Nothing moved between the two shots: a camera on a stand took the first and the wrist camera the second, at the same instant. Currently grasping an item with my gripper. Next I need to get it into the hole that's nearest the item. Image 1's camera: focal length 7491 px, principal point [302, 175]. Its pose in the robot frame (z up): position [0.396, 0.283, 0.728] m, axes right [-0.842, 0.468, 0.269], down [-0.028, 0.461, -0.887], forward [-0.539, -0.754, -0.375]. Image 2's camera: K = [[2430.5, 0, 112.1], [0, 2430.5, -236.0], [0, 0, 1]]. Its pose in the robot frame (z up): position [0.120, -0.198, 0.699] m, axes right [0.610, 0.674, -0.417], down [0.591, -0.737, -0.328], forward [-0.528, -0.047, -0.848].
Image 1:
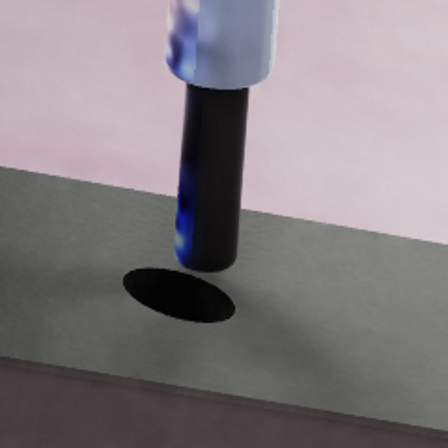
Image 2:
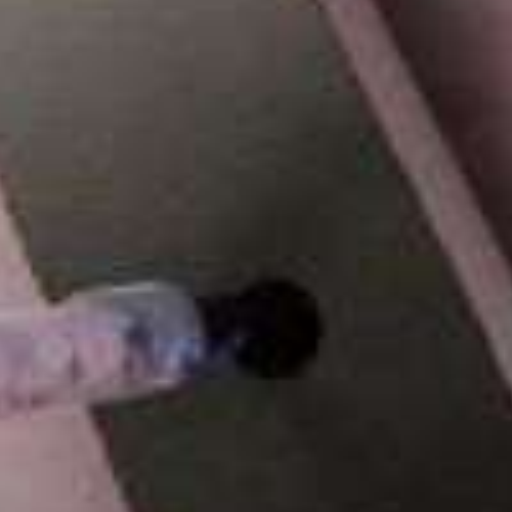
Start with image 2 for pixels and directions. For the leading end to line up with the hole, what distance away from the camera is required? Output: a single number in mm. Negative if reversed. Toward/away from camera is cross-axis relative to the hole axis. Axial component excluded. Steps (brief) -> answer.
Image 2: leading end at [226, 320], hole at [273, 328]
Image 1: leading end at [204, 264], hole at [179, 295]
Let g be the gap along the axis, d the offset away from image 2's camera, and s the offset downward in image 2
s ≈ 0.8 mm
In image 2 it looks 4.9 mm out along the axis: 0.38 g + 0.92 d = 4.9
In image 1 it looks 3.4 mm out along the axis: 0.92 g + 0.35 d + 0.19 s = 3.4
Solving: g = 1.8 mm, d = 4.6 mm
Answer: -4.6
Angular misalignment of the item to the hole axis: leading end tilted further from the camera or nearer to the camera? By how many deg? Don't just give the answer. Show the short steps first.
Leading end at [226, 320]
50 mm back along its center line: [30, 360]
If it were straight, that would be at [14, 245]
The difference has a component of 48.3 px nearer to the camera
At about 10.02 px/mm, that's 48.3 / 10.02 = 4.8 mm
Its rear end leans asin(4.8 / 50) = 6° that way, so its leading end points further from the camera
Answer: further, 6 degrees
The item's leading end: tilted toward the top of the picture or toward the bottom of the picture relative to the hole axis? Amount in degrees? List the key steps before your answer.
Leading end at [226, 320]
50 mm back along its center line: [30, 360]
If it were straight, that would be at [14, 245]
The difference has a component of 102.7 px toward the bottom of the picture
At about 11.61 px/mm, that's 102.7 / 11.61 = 8.8 mm
Its rear end leans asin(8.8 / 50) = 10° that way, so its leading end points toward the top of the picture
Answer: up, 10 degrees
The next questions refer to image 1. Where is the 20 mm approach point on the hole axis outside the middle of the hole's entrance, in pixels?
[236, 103]
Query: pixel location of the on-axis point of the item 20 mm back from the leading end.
[219, 64]
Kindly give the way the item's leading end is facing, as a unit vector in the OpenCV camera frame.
[-0.07, 0.93, 0.37]
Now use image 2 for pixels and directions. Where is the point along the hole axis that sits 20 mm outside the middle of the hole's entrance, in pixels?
[200, 302]
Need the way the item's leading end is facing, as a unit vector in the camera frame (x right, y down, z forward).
[0.39, 0.14, 0.91]
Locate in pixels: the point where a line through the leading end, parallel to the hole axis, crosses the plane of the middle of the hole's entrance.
[233, 322]
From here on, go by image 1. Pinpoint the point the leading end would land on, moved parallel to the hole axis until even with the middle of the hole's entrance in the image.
[199, 281]
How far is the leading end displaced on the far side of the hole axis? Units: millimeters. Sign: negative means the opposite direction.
4.4
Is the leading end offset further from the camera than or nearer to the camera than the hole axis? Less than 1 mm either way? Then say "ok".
further
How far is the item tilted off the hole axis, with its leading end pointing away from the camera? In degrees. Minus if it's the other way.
0
